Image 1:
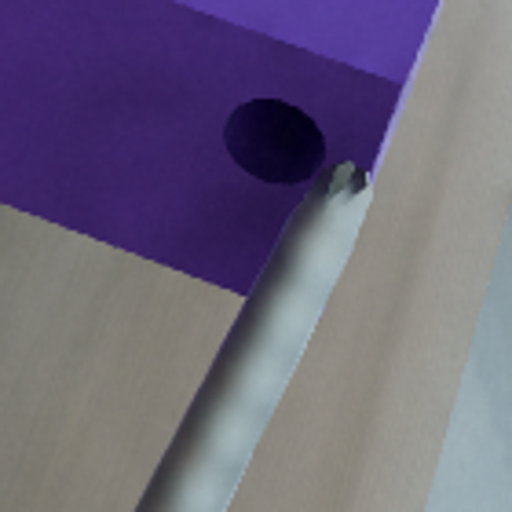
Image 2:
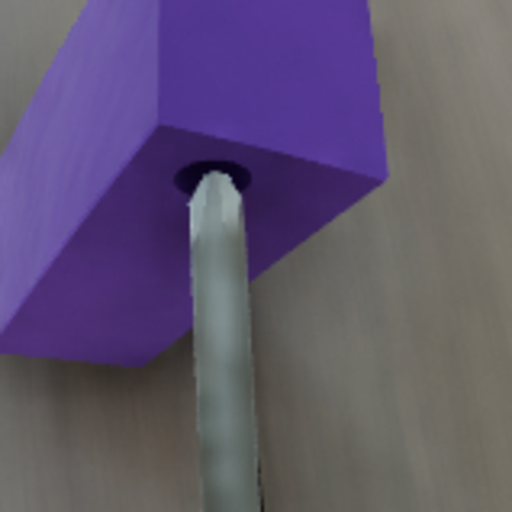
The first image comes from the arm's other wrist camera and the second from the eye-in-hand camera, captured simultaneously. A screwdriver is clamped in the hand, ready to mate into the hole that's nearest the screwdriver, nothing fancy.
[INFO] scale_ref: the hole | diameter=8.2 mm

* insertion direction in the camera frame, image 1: [0.35, -0.60, 0.72]
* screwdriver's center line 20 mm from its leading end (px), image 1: (264, 342)
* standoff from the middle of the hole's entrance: 0.003 m
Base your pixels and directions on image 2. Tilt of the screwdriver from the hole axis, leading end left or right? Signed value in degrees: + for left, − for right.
1
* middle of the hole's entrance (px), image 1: (274, 142)
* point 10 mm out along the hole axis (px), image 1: (237, 219)
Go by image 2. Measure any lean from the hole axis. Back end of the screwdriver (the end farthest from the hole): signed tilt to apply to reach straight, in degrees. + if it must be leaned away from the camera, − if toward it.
-4°
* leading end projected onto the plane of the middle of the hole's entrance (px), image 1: (364, 142)
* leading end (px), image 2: (215, 173)
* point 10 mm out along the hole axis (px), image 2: (214, 263)
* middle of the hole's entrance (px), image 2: (212, 179)
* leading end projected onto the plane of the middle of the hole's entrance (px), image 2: (214, 143)
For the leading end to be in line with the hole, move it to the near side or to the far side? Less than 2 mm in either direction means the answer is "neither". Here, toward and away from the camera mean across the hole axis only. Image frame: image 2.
far side
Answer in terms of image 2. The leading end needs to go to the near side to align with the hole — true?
no
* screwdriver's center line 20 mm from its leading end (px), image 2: (223, 368)
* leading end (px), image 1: (353, 169)
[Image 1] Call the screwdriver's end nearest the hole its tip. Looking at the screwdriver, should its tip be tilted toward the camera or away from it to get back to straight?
away
